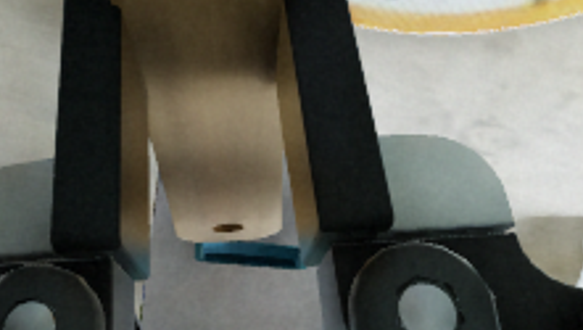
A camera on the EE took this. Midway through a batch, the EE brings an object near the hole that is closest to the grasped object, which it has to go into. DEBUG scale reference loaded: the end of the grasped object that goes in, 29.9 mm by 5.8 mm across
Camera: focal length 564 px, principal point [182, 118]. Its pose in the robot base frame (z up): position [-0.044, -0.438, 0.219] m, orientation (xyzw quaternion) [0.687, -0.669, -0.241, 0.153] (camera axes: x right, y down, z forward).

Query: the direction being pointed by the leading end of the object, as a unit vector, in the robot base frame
[-0.86, -0.02, -0.50]
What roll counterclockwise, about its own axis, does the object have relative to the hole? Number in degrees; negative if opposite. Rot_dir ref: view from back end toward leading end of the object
8.1
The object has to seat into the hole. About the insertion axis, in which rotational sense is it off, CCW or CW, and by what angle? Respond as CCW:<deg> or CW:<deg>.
CCW:8.1
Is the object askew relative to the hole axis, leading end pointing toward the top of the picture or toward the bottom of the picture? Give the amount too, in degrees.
down, 0.5°
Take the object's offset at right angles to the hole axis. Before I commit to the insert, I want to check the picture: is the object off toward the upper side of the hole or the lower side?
It's off toward the upper side in the picture.
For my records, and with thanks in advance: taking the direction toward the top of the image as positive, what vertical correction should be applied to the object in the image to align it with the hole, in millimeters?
-5 mm
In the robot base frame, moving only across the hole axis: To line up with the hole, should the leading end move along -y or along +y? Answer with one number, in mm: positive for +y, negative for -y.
-7
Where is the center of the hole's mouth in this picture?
[250, 254]
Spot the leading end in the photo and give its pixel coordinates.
[228, 232]
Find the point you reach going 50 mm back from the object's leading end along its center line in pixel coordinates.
[223, 167]
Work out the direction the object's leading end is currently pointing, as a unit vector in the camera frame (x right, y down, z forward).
[0.09, 0.46, 0.88]
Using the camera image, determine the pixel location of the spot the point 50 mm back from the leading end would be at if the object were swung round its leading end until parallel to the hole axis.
[228, 169]
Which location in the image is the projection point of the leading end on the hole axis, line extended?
[251, 247]
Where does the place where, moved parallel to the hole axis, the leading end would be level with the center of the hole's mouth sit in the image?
[228, 239]
